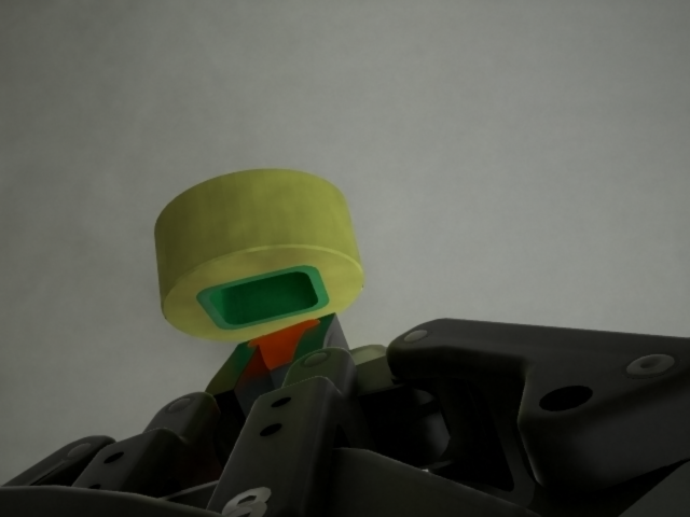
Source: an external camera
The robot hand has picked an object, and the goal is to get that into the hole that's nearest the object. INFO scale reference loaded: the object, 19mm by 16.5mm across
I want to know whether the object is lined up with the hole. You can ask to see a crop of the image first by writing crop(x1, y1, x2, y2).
crop(150, 170, 400, 420)
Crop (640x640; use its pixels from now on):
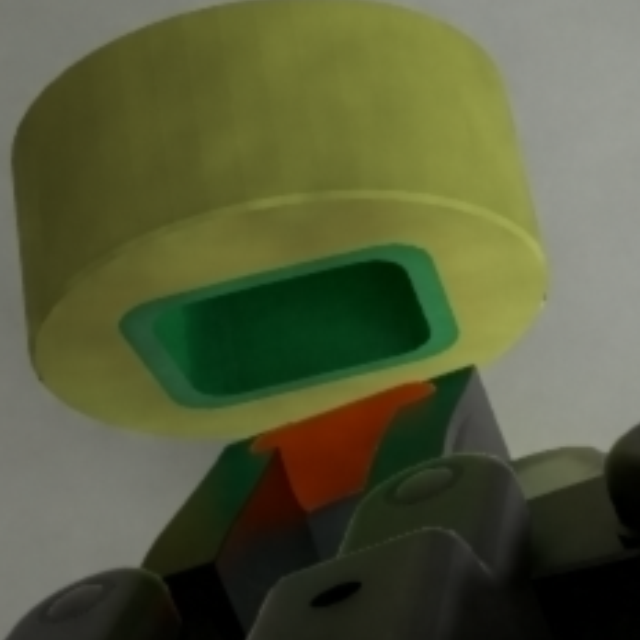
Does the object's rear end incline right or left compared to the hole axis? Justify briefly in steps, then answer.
Leading end at [354, 411]
10 mm back along its center line: [385, 515]
If it were straight, that would be at [372, 512]
The difference has a component of 13.3 px right
At about 11.14 px/mm, that's 13.3 / 11.14 = 1.2 mm
Its rear end leans asin(1.2 / 10) = 7° that way, so its leading end points left
=> Right
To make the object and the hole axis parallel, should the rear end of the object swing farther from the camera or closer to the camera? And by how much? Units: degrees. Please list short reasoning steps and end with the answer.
If it were straight, the object would be seen about 67° from end-on
It's seen about 80° from end-on
Its rear end leans 80 - 67 = 13° farther from the camera, so its leading end points closer to the camera
=> 13 deg closer
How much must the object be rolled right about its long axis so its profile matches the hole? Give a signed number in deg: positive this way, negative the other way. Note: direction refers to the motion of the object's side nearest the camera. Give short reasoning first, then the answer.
Across its leading end, its midline runs from [264, 443] to [445, 379]
Matched to the hole, that would run from [260, 442] to [447, 380]
So it's rolled about 8° left
=> 8
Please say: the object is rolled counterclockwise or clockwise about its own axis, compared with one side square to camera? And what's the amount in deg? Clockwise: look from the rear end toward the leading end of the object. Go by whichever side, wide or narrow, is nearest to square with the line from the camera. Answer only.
14 deg counterclockwise
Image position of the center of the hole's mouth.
[296, 331]
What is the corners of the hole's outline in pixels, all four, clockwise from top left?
[139, 314], [398, 251], [437, 346], [203, 402]
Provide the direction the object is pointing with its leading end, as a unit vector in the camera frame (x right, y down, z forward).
[-0.30, -0.92, 0.23]
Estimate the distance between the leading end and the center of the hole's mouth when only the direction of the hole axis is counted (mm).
10.1
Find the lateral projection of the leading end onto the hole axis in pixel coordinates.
[312, 427]
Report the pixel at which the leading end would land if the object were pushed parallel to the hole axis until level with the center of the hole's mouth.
[336, 314]
